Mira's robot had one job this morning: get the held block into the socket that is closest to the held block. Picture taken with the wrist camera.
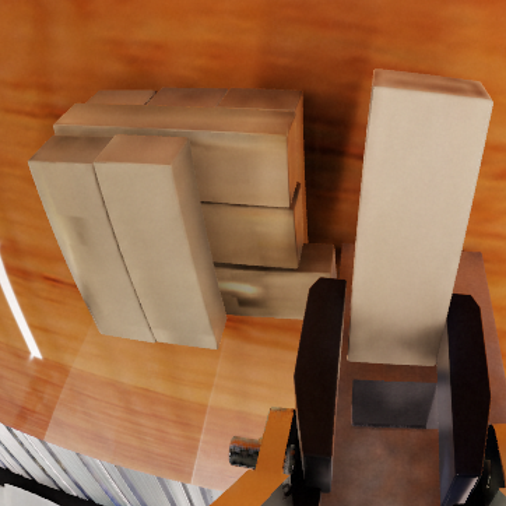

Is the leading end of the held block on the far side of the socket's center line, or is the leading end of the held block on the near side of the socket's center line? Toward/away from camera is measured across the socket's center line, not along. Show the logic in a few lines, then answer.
Leading end at (390, 346), socket at (395, 404)
Gap along the axis ≈ 13.6 mm
Pushed straight in, it lands at (387, 372)
Its miss has a component of 30.2 px to the far side
Scale that way ≈ 2.81 px/mm
Offset = 30.2 / 2.81 = 10.7 mm
Answer: Far side
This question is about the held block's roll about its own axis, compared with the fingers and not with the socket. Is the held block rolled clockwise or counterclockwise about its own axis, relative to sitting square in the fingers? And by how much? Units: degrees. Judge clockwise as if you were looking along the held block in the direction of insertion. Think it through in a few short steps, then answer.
Across its leading end, its midline runs from (348, 343) to (433, 348)
Square in the fingers, that would run from (348, 342) to (433, 348)
So it's rolled about 1° counterclockwise
Answer: Counterclockwise, 1°
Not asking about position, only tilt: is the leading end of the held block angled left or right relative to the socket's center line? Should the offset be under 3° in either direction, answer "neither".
neither
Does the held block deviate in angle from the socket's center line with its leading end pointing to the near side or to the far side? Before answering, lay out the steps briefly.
If it were straight, the held block would be seen about 37° from end-on
It's seen about 45° from end-on
Its back end leans 45 - 37 = 8° to the far side, so its leading end points to the near side
Answer: Near side
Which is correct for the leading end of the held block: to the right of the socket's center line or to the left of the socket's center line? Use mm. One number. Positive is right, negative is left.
-3.8
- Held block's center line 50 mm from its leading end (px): (414, 189)
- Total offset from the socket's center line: 11.4 mm
